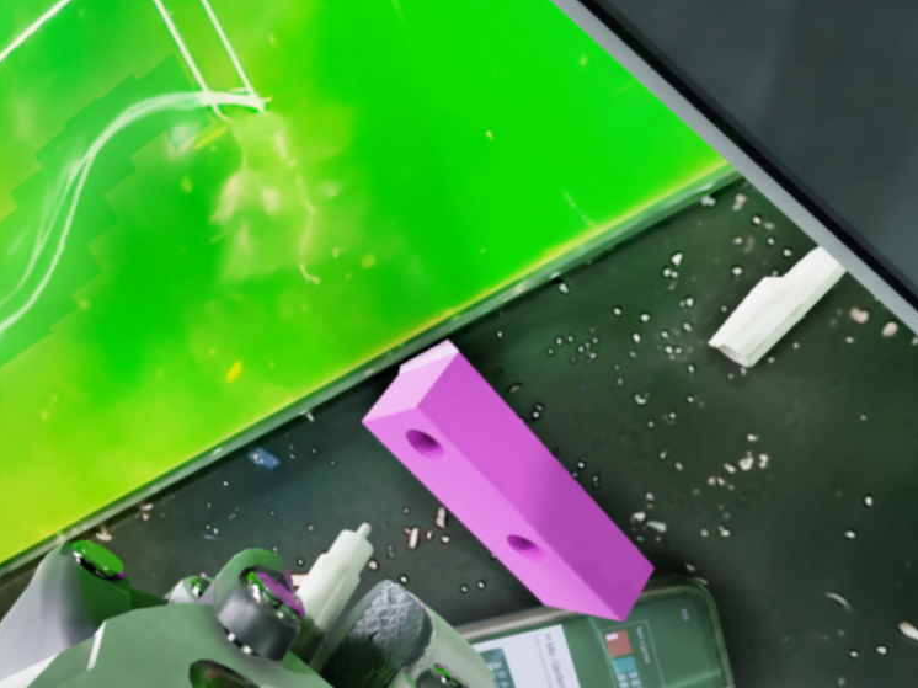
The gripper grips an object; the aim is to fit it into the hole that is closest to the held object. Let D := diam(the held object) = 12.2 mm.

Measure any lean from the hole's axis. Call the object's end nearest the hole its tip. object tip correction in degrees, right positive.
4
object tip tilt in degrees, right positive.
-4
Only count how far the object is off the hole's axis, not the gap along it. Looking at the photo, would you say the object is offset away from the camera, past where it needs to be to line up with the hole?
Yes
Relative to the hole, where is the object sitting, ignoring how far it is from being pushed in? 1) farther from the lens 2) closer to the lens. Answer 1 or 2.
1
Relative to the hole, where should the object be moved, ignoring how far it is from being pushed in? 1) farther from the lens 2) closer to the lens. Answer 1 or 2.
2
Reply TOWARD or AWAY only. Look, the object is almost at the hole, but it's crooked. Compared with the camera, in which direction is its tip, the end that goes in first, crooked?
AWAY
